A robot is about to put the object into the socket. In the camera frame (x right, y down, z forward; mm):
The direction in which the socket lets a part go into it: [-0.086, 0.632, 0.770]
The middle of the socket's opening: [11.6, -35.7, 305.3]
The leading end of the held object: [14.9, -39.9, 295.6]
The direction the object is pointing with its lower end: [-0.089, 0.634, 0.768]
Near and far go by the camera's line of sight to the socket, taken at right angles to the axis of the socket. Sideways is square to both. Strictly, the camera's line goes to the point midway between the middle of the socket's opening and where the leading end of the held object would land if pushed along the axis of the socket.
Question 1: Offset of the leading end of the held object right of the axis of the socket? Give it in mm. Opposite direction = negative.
2.8

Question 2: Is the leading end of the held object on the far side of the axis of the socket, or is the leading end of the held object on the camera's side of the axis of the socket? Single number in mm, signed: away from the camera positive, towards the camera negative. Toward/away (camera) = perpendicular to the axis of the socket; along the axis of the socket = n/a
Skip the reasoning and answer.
-2.5

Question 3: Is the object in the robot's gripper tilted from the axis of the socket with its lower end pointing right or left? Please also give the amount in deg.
left, 0.2 deg
